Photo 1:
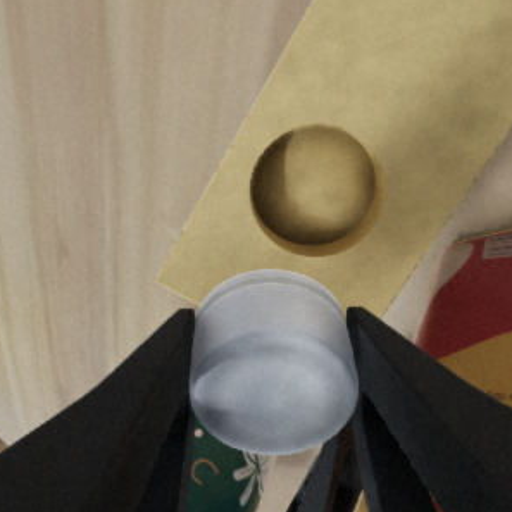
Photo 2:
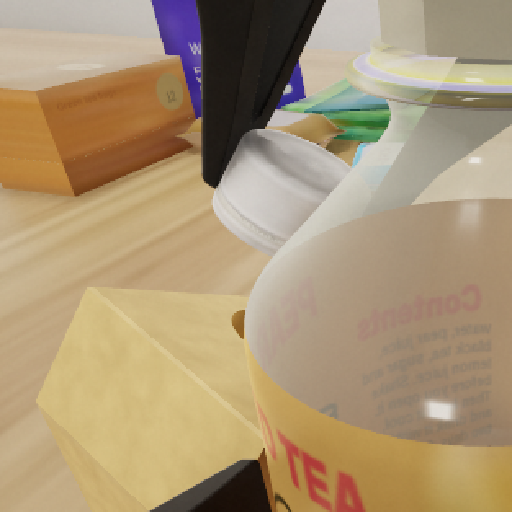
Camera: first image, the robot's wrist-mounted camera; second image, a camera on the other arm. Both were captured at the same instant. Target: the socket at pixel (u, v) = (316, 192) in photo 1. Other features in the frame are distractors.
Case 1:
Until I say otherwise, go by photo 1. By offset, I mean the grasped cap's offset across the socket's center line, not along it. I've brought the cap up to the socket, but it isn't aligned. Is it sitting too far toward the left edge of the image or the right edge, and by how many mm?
The left edge, 18 mm

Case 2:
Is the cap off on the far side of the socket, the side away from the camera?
Yes

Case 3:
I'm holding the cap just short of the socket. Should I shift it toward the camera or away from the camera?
I should shift it toward the camera.

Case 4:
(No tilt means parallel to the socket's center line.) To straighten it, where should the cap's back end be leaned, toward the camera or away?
It should be leaned toward the camera.

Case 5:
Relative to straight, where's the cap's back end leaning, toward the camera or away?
It's leaning away from the camera.

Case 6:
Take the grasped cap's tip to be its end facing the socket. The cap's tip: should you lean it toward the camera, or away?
away
